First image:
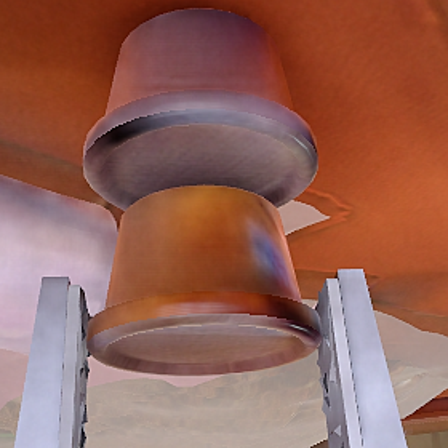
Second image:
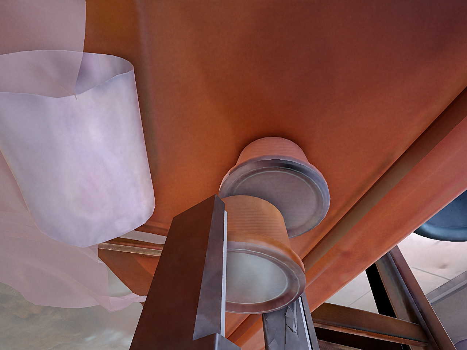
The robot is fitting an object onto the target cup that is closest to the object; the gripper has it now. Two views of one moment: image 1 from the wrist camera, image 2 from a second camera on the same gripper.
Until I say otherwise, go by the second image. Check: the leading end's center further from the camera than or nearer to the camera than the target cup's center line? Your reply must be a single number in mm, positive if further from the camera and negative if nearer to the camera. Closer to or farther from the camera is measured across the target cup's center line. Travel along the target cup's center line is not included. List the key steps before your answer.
The second image: leading end at (244, 222), target cup at (272, 206)
The first image: leading end at (200, 217), target cup at (201, 177)
Let g be the gap along the axis, d the offset away from the second image's camera, and s the offset to the right in the second image
s ≈ -10.5 mm
In the second image it looks 5.8 mm out along the axis: 0.7 g + 0.71 d + 0.05 s = 5.8
In the first image it looks -0.3 mm across the axis (right is positive): 0.82 d + 0.57 s = -0.3
Solving: g = 2.0 mm, d = 6.9 mm
Final answer: 6.9
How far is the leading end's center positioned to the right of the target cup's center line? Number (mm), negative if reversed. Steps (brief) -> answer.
Leading end at (244, 222), target cup at (272, 206)
Gap along the axis ≈ 1.9 mm
Pushed straight on, it lands at (244, 218)
Its miss has a component of 27.9 px to the left
Scale that way ≈ 2.65 px/mm
Offset = 27.9 / 2.65 = 10.5 mm
Final answer: -10.5
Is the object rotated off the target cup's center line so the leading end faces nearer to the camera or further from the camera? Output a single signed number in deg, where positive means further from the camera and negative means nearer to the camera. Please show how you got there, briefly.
Leading end at (244, 222)
20 mm back along its center line: (240, 268)
If it were straight, that would be at (240, 267)
The difference has a component of 0.7 px further from the camera
At about 1.77 px/mm, that's 0.7 / 1.77 = 0.4 mm
Its back end leans asin(0.4 / 20) = 1° that way, so its leading end points nearer to the camera
Final answer: -1
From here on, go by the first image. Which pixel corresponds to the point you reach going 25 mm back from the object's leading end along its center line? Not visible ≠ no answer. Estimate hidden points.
(204, 348)
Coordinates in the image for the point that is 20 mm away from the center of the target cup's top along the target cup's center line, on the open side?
(203, 285)
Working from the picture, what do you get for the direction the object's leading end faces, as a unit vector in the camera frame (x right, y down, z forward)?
[-0.03, -0.91, 0.42]
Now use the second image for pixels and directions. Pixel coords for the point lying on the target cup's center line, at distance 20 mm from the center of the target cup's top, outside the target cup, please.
(273, 251)
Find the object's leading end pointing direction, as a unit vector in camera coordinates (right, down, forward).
[0.10, -0.63, 0.77]
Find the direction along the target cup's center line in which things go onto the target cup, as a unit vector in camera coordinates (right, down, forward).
[0.09, -0.62, 0.78]
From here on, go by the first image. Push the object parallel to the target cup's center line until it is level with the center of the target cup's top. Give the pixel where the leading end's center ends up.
(200, 208)
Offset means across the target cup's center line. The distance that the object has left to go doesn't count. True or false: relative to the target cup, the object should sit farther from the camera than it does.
False
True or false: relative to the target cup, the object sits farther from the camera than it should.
True
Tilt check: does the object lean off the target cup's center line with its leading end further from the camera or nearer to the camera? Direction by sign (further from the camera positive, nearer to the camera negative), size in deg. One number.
-1
